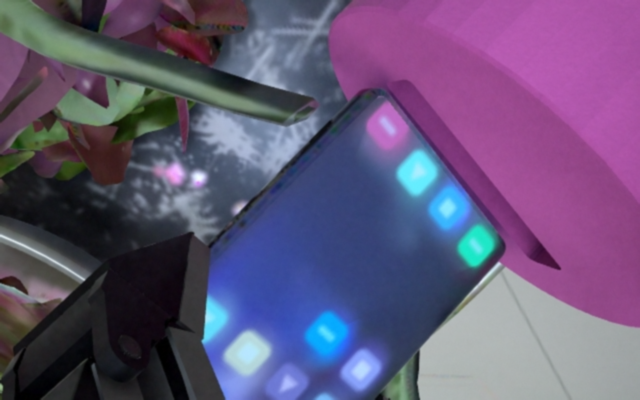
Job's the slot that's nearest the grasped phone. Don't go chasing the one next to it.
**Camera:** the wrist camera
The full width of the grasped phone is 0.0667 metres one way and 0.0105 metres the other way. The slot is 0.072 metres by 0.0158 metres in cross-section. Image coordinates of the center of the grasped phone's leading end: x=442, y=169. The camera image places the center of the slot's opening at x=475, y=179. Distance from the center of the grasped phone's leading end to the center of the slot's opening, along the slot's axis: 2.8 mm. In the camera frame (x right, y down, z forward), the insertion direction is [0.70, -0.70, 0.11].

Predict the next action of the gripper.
Roll the grasped phone 5° counterclockwise, as seen from its tail end. Shift the grasped phone 8.6 mm right and 4.8 mm closer to the camera. Then guide it straight in.
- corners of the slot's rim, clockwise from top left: x=384, y=83, x=408, y=78, x=564, y=272, x=529, y=259
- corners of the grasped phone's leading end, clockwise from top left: x=367, y=84, x=384, y=83, x=511, y=246, x=490, y=238
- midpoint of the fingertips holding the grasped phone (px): x=265, y=342
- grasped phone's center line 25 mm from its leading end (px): x=384, y=231
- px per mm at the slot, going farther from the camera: 1.2
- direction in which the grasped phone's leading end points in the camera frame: [0.69, -0.71, 0.13]
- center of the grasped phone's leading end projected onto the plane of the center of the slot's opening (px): x=449, y=162
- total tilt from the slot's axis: 1°
